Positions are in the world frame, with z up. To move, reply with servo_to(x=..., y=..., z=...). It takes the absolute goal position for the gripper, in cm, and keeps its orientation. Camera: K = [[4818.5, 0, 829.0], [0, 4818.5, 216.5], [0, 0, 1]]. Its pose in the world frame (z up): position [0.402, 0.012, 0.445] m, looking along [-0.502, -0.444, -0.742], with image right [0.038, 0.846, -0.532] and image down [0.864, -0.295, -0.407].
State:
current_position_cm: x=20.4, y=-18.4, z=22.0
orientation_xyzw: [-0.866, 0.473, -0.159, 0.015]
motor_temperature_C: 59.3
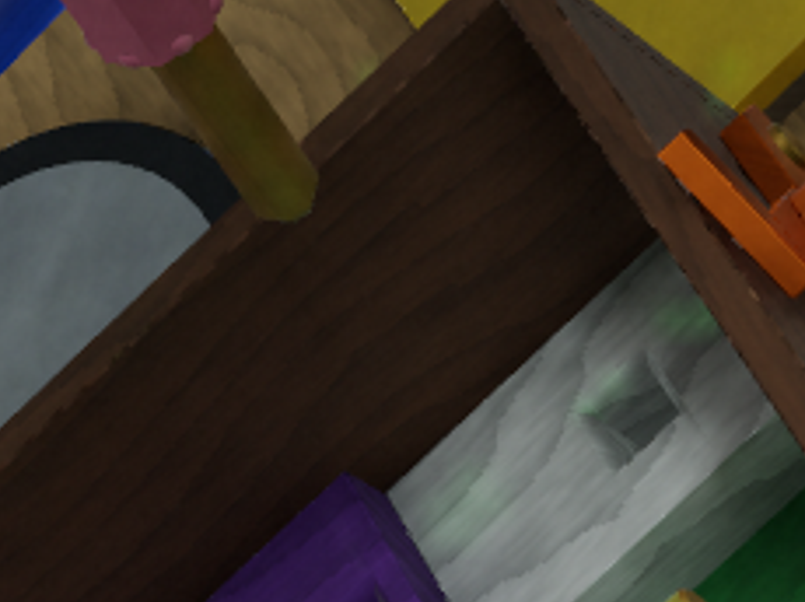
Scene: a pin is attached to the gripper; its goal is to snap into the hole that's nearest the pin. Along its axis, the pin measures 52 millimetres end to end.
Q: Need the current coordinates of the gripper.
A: x=20.4, y=-18.4, z=22.0

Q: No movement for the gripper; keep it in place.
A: servo_to(x=20.4, y=-18.4, z=22.0)

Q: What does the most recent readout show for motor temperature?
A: 59.3 C

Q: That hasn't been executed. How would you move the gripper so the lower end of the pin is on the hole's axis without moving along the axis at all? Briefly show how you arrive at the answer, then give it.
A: Now at x=20.4, y=-18.4, z=22.0
Move by x=-0.5, y=-0.3, z=0.0
x: 20.4 - 0.5 = 19.9
y: -18.4 - 0.3 = -18.7
z: 22.0 + 0.0 = 22.0
Final answer: servo_to(x=19.9, y=-18.7, z=22.0)
